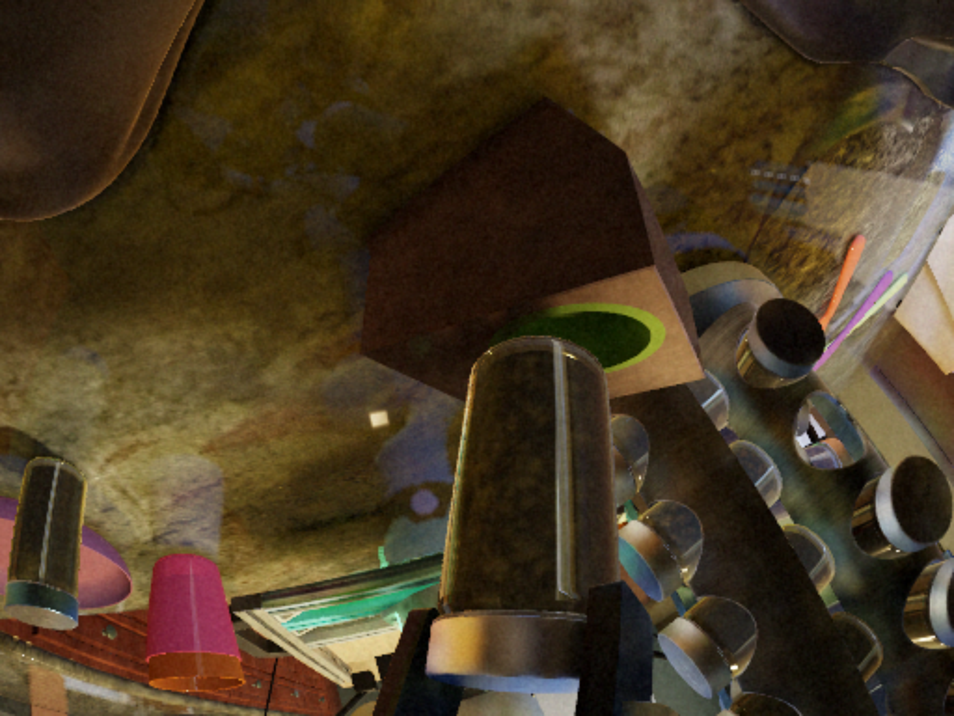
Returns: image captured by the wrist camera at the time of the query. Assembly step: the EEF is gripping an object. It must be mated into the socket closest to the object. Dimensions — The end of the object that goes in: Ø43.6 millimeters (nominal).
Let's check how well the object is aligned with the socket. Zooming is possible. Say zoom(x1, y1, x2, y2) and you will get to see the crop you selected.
zoom(250, 196, 770, 716)
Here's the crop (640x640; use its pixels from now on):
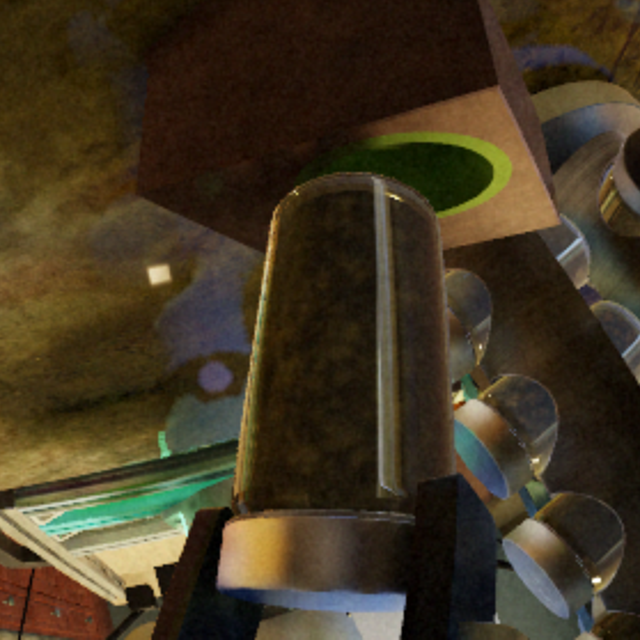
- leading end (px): (355,227)
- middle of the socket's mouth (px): (403,185)
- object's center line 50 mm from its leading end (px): (349,406)
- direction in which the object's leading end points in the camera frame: [0.10, -0.72, 0.68]
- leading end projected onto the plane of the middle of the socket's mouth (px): (352,186)
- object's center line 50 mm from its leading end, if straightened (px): (364,423)
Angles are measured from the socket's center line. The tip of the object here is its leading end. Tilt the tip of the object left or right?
Left
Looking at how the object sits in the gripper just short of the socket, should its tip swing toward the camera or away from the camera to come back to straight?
Its tip should swing 21° toward the camera.
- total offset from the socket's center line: 13.9 mm
